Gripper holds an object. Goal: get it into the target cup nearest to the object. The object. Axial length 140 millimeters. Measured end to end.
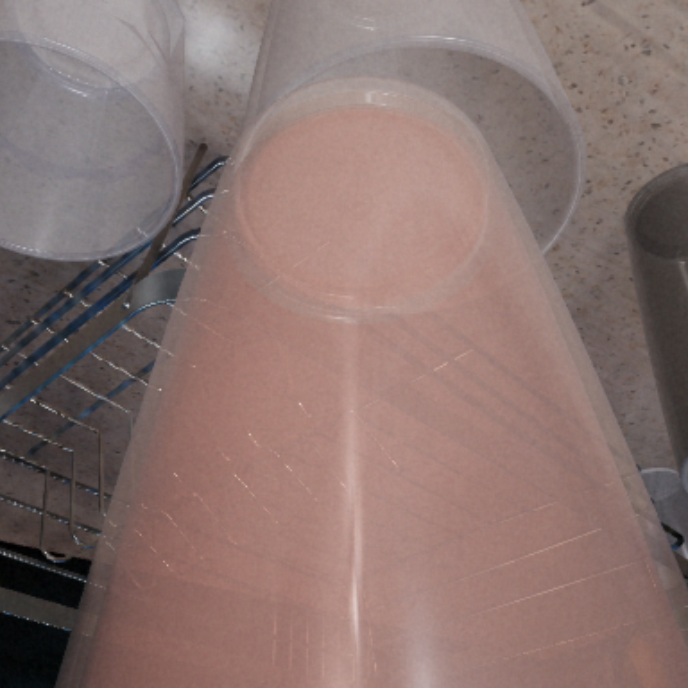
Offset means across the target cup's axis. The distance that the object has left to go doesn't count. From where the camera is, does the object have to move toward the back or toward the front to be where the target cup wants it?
back
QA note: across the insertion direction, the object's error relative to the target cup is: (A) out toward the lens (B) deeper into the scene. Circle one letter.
A
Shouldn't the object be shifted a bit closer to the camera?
No
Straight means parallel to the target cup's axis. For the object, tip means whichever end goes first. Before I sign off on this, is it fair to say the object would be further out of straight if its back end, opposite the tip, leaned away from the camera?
No
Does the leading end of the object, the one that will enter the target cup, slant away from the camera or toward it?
away
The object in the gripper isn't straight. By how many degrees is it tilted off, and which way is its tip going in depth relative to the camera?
3°, tip away from the camera
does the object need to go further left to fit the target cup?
no
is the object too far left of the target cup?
yes
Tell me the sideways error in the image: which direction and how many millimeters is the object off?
Left, 11.2 mm
